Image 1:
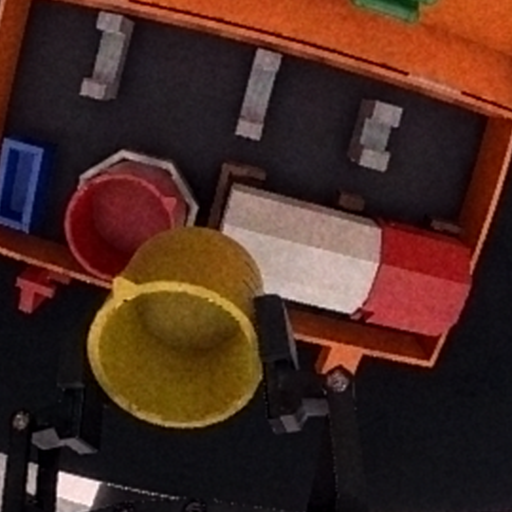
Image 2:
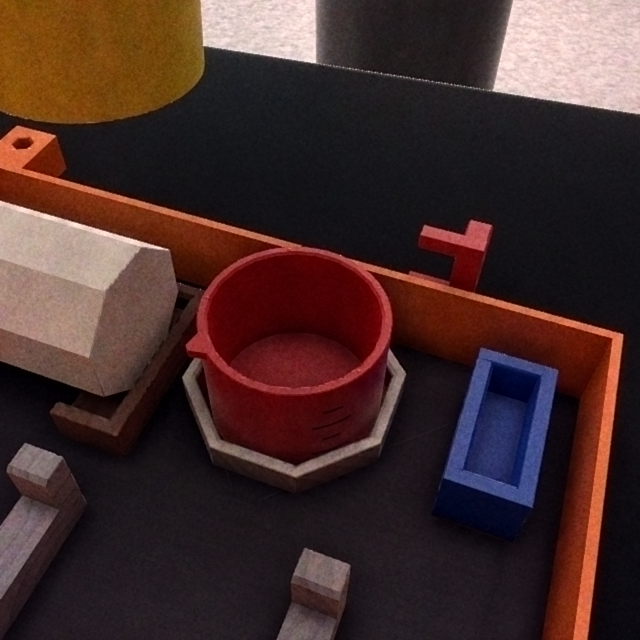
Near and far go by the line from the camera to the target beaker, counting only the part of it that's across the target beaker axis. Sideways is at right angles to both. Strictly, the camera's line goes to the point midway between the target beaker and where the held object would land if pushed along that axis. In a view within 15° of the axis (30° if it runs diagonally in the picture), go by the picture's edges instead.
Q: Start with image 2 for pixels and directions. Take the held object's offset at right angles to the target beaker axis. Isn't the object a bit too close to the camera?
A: No

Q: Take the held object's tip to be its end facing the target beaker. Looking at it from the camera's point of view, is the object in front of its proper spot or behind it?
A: behind

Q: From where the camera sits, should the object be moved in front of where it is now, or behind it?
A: in front

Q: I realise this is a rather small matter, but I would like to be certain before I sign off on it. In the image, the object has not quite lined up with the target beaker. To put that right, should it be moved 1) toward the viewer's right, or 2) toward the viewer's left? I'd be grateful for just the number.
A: 1

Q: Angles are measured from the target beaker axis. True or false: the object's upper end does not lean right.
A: false

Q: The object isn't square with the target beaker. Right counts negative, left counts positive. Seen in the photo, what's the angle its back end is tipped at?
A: -2.9°

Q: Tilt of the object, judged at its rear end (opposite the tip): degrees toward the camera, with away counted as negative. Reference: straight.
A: -3.3°

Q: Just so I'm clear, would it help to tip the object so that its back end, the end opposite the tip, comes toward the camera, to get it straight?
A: Yes
